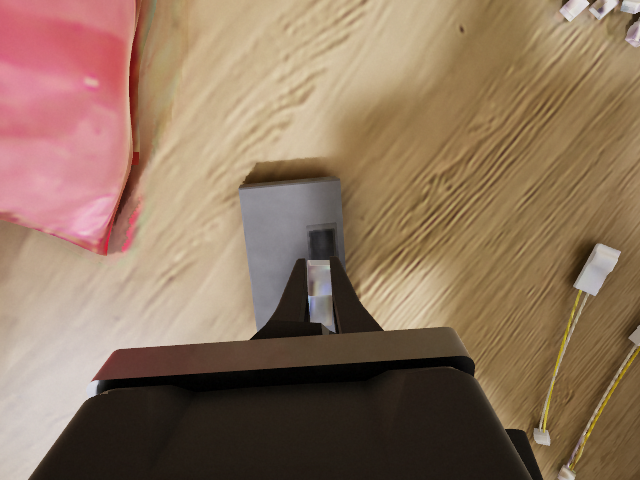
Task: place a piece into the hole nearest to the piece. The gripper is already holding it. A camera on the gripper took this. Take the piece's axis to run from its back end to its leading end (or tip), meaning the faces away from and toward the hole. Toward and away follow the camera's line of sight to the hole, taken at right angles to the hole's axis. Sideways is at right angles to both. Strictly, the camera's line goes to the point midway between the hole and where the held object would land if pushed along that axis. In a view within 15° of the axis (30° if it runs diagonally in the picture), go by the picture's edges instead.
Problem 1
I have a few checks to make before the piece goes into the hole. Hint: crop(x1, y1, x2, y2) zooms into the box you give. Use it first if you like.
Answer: crop(210, 190, 360, 340)
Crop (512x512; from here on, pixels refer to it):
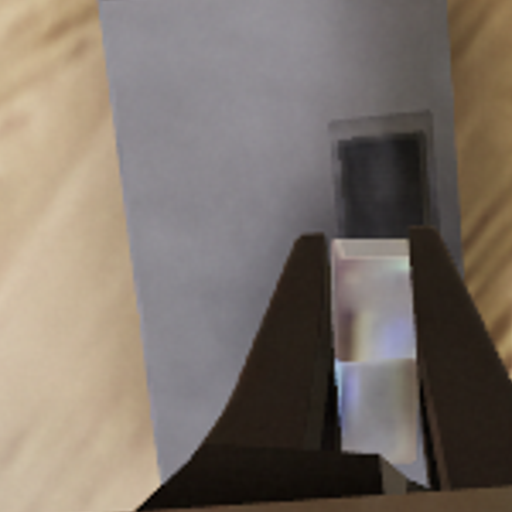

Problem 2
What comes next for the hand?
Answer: Roll the piece 6° counterclockwise, as seen from its back end. Shift the piece 7 mm right and 6 mm closer to the camera. Then push it straight in.

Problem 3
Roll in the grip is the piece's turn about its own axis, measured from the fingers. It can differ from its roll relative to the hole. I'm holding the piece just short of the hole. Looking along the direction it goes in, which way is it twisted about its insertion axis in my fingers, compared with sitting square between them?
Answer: Clockwise
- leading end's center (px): (370, 340)
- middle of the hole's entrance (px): (389, 235)
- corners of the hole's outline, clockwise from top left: (337, 139), (425, 130), (438, 327), (354, 337)
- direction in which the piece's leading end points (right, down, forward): [-0.12, -0.27, 0.96]
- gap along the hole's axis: 16 mm
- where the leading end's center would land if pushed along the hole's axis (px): (353, 295)
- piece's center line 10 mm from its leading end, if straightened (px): (382, 372)
